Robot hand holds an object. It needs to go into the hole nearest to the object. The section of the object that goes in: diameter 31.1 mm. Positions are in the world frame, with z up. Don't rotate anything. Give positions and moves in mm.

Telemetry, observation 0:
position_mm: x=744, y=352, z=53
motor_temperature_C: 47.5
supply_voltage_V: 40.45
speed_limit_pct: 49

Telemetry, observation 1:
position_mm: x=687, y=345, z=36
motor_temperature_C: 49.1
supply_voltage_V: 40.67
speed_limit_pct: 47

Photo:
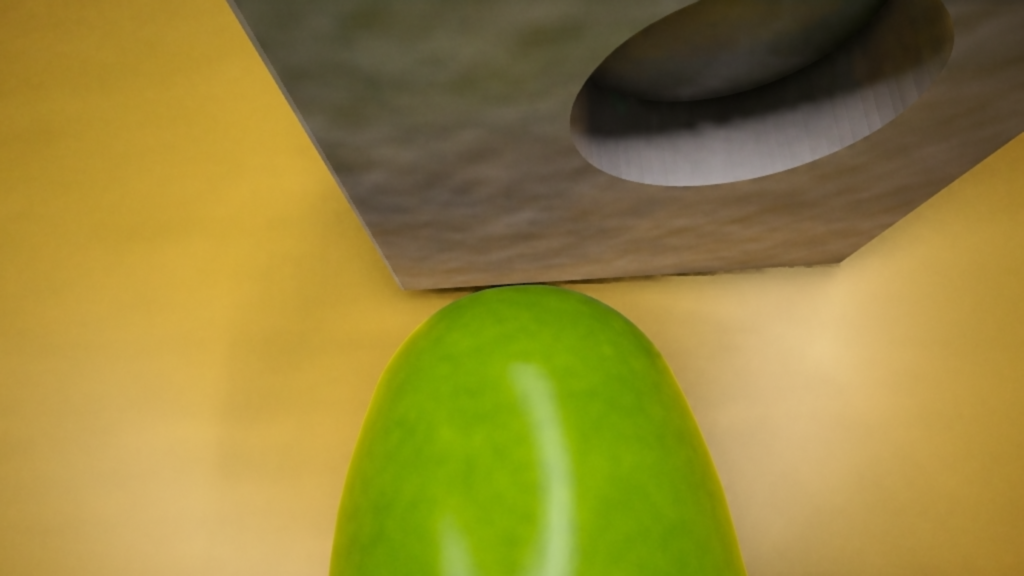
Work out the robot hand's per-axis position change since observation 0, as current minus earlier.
x=-57, y=-7, z=-17
